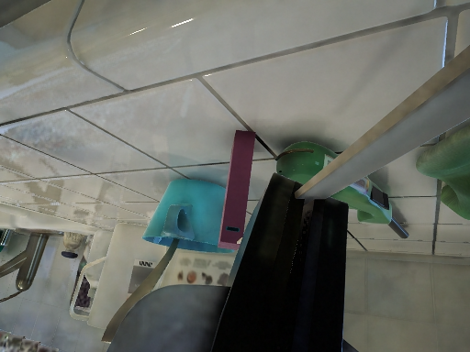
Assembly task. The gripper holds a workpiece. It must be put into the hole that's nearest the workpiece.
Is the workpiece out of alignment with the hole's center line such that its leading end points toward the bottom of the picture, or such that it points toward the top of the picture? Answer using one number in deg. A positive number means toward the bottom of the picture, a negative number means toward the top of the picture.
-3
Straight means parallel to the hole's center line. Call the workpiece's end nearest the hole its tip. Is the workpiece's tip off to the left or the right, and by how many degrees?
The right, 2°
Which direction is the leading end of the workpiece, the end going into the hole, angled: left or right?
right
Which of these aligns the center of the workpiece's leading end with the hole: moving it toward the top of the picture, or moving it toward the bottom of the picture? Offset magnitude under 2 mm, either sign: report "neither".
Up
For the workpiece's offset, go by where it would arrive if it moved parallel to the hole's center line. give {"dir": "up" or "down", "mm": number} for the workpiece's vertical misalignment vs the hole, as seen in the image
{"dir": "down", "mm": 8.8}
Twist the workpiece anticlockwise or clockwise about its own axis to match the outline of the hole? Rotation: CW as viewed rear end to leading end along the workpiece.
Clockwise
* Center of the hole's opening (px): (232, 229)
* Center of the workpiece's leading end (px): (242, 242)
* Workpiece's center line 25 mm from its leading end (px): (246, 239)
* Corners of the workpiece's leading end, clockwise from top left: (236, 241), (247, 240), (247, 243), (236, 244)
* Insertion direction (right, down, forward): [-0.10, 0.31, 0.94]
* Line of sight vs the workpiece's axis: 6°
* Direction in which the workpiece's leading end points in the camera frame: [-0.07, 0.26, 0.96]
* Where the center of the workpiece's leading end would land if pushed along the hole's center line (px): (240, 243)
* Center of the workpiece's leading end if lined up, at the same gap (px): (233, 227)
